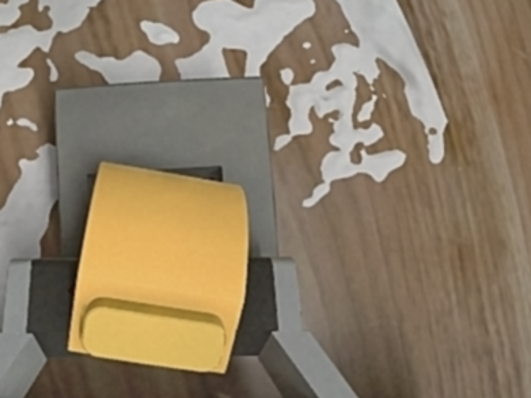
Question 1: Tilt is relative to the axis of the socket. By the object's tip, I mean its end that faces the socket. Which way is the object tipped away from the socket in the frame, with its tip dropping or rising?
rising
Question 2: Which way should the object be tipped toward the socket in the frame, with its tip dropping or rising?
dropping
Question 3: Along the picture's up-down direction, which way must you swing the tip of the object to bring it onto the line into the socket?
Downward
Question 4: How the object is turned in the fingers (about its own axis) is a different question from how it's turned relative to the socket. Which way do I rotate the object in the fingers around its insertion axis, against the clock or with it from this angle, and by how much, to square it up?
Against the clock, 10°
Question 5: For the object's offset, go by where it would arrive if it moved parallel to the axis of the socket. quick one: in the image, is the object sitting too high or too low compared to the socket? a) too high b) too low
b
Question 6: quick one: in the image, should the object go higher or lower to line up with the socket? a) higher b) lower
a
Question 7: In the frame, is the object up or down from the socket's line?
It's down from the line in the frame.
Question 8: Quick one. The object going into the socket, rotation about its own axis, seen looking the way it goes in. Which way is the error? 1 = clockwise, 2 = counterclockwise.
1
